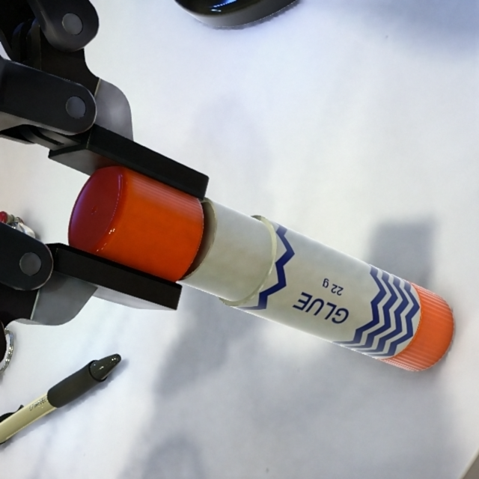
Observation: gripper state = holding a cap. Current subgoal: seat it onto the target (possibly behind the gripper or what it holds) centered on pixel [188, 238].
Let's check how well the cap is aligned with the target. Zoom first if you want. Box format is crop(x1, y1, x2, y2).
crop(70, 160, 280, 370)
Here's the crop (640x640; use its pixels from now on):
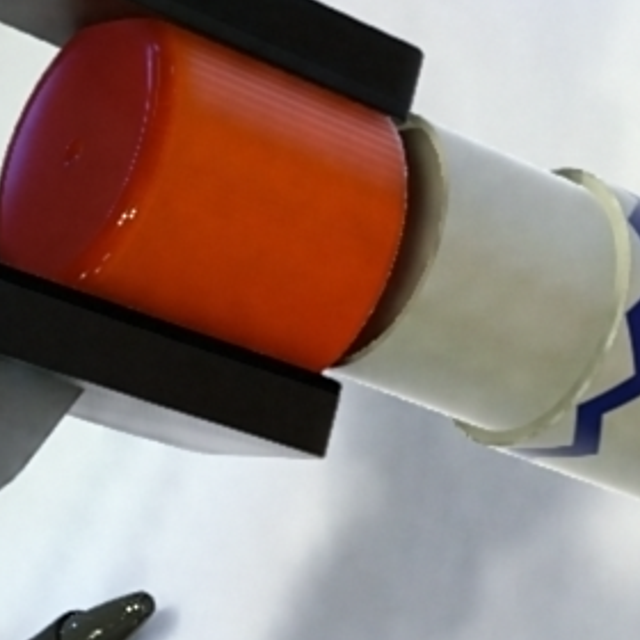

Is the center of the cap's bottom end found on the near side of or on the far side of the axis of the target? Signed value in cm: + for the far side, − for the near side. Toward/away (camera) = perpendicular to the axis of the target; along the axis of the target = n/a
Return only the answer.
+0.38

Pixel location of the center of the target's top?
(361, 238)

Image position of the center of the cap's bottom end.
(311, 246)

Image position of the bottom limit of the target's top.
(310, 365)

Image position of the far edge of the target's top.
(295, 212)

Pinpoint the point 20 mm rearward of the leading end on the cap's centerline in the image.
(118, 170)

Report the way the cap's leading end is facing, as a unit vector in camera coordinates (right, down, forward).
[0.75, 0.32, 0.58]

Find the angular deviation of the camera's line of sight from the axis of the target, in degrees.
57.5°

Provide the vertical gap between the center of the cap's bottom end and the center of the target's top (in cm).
0.21 cm

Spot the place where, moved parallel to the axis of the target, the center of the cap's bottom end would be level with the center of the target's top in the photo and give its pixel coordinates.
(330, 254)
